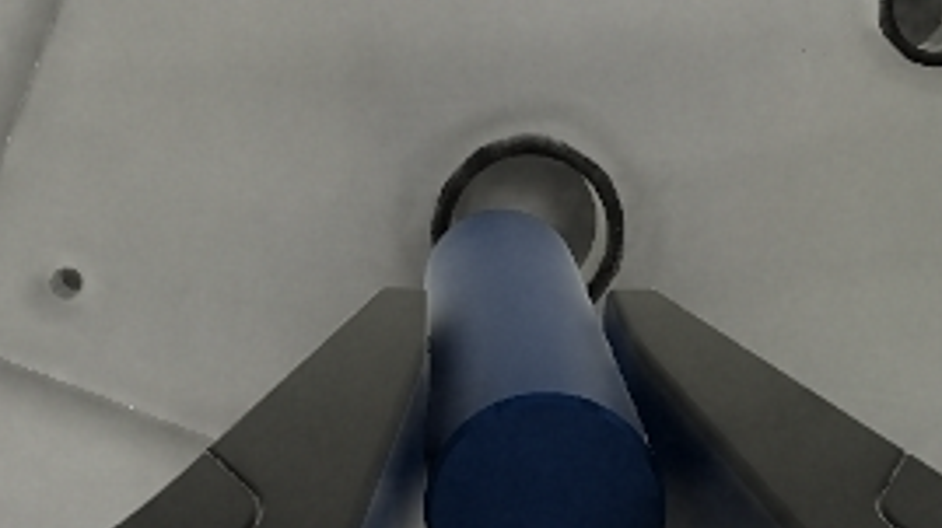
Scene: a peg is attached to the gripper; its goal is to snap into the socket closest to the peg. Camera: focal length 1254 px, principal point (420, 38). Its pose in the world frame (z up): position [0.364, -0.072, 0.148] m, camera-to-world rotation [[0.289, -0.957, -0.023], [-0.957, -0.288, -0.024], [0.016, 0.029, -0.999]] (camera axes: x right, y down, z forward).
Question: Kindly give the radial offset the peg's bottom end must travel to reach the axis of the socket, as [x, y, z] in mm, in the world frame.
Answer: [4.8, -2.1, 0.0]
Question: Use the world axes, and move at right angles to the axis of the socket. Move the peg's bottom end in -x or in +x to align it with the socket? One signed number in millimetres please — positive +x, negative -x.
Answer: +4.8
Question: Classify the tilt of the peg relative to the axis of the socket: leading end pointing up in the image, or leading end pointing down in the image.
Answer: up
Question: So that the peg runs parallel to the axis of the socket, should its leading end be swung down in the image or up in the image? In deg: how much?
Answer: 4° down
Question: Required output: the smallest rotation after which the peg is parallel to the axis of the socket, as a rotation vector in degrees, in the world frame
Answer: [0, 5, 0]
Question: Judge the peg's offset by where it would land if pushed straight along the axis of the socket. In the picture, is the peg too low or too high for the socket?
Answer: It's too low in the picture.
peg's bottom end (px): (500, 282)
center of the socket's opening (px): (529, 234)
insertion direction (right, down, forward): [-0.02, -0.03, 1.00]
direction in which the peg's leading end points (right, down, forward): [0.01, -0.11, 0.99]
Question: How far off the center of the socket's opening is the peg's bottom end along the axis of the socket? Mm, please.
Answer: Unclear from nearly end-on: about 0 to 12 mm. A side view would settle it.
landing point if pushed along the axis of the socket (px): (497, 271)
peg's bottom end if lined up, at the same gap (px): (533, 242)
